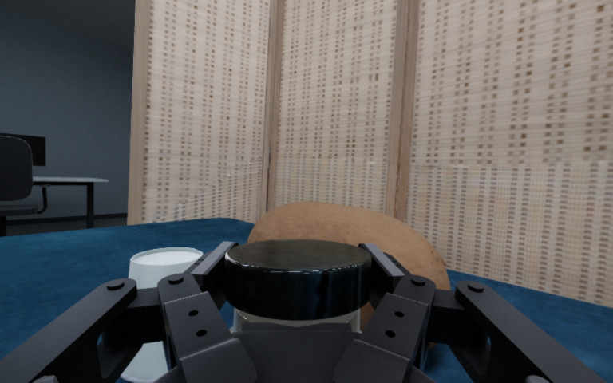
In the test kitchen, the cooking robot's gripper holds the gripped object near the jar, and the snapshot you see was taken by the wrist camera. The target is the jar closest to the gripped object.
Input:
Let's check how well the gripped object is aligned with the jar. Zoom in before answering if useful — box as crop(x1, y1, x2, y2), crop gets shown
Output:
crop(170, 153, 400, 383)
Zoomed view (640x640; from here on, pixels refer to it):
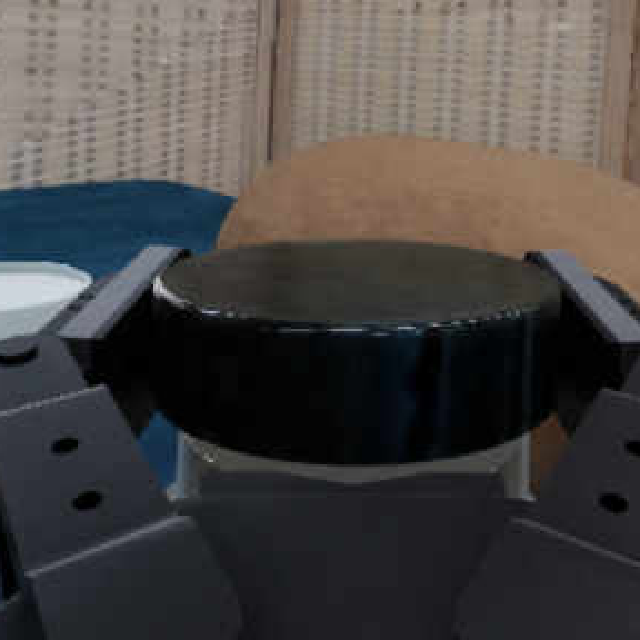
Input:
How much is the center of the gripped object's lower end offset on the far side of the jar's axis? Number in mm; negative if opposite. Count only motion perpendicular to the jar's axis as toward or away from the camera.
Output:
-3.3
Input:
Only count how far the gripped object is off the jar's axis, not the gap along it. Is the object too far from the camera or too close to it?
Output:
Too close to the camera, by 3.3 mm.
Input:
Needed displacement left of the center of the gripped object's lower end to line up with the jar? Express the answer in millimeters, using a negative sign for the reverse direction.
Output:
-0.1
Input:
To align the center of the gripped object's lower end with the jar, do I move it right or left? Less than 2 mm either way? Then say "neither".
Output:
neither
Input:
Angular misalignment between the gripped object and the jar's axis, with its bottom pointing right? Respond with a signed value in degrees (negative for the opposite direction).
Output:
1.3
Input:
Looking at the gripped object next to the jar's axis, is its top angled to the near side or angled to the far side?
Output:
far side
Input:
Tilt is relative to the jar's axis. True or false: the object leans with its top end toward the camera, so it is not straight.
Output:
False
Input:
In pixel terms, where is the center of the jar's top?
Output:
(356, 405)
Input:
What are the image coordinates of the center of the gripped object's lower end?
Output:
(356, 377)
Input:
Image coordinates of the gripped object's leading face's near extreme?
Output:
(352, 467)
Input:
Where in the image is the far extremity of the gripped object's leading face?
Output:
(358, 323)
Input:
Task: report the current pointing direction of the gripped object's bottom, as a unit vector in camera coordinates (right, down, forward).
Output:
[-0.02, 1.00, 0.01]
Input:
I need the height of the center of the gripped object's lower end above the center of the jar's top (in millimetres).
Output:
6.0 mm
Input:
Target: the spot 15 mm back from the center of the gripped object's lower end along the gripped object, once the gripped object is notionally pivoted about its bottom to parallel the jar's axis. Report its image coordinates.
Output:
(360, 287)
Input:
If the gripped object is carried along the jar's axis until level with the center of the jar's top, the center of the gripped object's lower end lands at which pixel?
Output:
(355, 413)
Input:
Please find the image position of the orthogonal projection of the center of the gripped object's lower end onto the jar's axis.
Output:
(357, 369)
